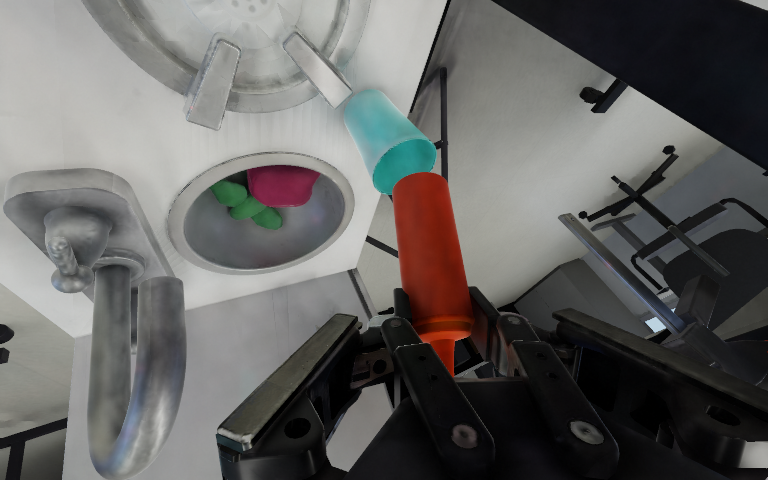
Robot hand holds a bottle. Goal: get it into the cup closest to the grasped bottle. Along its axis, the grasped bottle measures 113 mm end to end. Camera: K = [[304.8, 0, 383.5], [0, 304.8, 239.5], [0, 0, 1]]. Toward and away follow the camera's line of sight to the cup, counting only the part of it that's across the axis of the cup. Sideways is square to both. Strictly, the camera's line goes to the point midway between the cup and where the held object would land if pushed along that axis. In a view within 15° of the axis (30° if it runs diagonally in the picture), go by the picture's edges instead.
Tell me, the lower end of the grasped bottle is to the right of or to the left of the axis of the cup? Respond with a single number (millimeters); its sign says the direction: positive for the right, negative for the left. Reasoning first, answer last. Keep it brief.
Leading end at x=419, y=189, cup at x=405, y=168
Gap along the axis ≈ 21.1 mm
Pushed straight in, it lands at x=404, y=168
Its miss has a component of 0.0 px to the left
Scale that way ≈ 1.51 px/mm
Offset = 0.0 / 1.51 = 0.0 mm
Answer: 0.0

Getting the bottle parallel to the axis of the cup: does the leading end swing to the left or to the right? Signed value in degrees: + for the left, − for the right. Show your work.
Leading end at x=419, y=189
50 mm back along its center line: x=430, y=260
If it were straight, that would be at x=462, y=251
The difference has a component of 31.8 px to the left
At about 1.81 px/mm, that's 31.8 / 1.81 = 17.6 mm
Its rear end leans asin(17.6 / 50) = 21° that way, so its leading end points to the right
Answer: +21
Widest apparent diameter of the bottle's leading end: 57 px
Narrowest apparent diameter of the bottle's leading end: 34 px
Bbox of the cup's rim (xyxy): [374, 139, 435, 193]
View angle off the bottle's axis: 53 degrees
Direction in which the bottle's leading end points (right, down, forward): [-0.06, -0.87, 0.48]
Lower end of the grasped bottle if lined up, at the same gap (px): x=420, y=190
